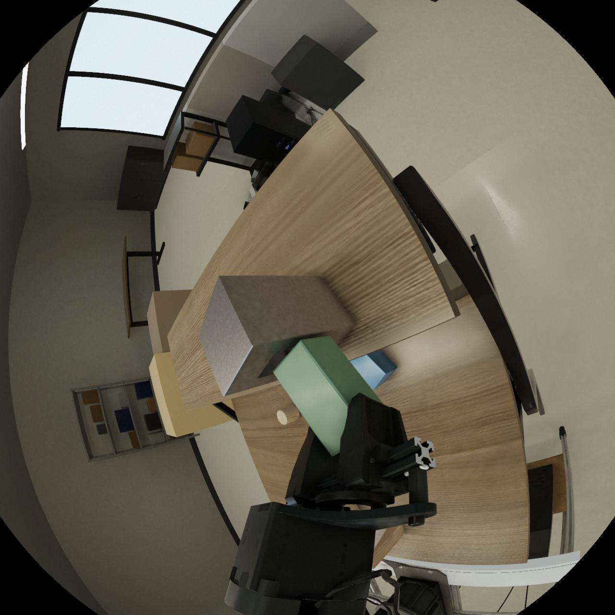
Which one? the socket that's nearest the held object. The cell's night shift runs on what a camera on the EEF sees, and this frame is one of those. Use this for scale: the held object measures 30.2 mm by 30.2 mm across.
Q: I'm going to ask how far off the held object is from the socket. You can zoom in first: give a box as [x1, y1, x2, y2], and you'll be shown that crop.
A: [190, 260, 380, 450]
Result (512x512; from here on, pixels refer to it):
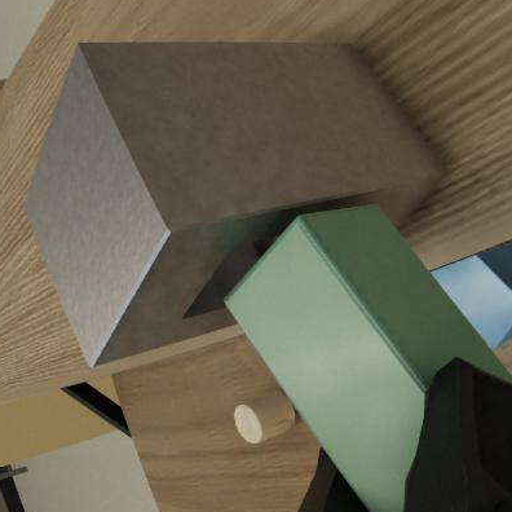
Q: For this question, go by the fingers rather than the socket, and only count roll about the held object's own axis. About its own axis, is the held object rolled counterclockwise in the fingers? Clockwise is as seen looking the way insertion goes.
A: No
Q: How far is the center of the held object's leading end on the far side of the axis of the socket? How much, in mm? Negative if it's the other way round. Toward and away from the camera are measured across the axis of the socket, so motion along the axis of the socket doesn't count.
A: -10.4
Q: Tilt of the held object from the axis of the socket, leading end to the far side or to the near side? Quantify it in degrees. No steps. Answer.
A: 1° to the near side
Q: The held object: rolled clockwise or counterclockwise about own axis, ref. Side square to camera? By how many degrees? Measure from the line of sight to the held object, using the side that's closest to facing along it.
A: 35° counterclockwise
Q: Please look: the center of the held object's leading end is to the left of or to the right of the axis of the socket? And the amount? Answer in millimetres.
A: 10.5 mm right
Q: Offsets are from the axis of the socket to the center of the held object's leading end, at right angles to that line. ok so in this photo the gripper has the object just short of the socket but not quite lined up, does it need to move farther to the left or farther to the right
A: farther to the left
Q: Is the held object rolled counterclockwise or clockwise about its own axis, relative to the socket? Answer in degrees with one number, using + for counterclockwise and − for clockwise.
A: -11
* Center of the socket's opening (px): (259, 271)
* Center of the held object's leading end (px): (299, 250)
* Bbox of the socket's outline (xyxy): [179, 221, 341, 320]
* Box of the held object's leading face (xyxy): [219, 201, 376, 300]
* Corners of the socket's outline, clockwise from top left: (232, 246), (341, 221), (280, 291), (179, 320)
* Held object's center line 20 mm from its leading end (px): (351, 321)
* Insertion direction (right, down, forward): [-0.51, -0.74, 0.44]
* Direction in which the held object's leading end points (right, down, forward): [-0.56, -0.71, 0.42]
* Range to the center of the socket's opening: 16.7 cm
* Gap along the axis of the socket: 4.0 mm
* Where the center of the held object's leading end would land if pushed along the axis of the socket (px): (291, 236)
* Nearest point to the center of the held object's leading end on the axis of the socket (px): (267, 285)
